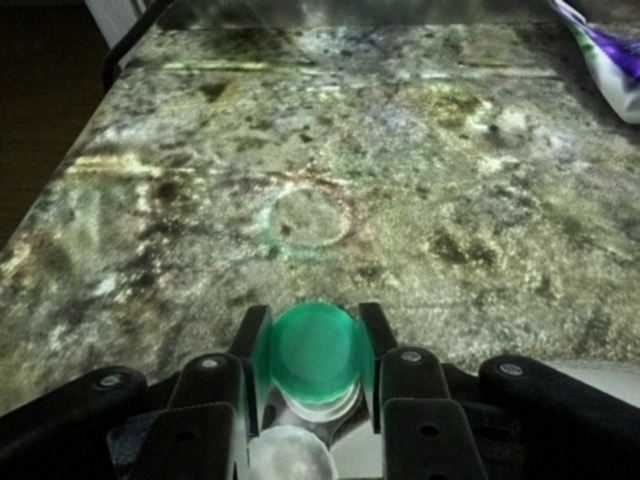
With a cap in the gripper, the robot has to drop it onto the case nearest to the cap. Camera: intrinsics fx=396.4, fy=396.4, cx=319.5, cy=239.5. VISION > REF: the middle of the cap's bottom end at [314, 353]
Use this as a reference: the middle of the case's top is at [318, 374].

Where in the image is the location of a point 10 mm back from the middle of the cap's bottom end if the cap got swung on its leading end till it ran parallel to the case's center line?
[311, 342]
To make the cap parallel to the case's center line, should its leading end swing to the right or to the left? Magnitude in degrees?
4° right
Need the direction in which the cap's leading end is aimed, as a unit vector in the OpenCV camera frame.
[-0.02, 0.51, 0.86]
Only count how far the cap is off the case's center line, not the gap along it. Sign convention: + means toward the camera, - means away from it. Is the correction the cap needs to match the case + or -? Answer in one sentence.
The correction is +.
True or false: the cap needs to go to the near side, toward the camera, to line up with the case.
True
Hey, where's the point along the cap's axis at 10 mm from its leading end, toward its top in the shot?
[314, 344]
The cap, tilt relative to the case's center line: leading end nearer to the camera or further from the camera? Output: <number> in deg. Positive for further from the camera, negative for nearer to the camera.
5
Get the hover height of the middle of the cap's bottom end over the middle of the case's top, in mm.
4.1
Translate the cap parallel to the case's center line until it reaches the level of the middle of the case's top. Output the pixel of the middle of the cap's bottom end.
[315, 357]
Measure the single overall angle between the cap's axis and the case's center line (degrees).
7
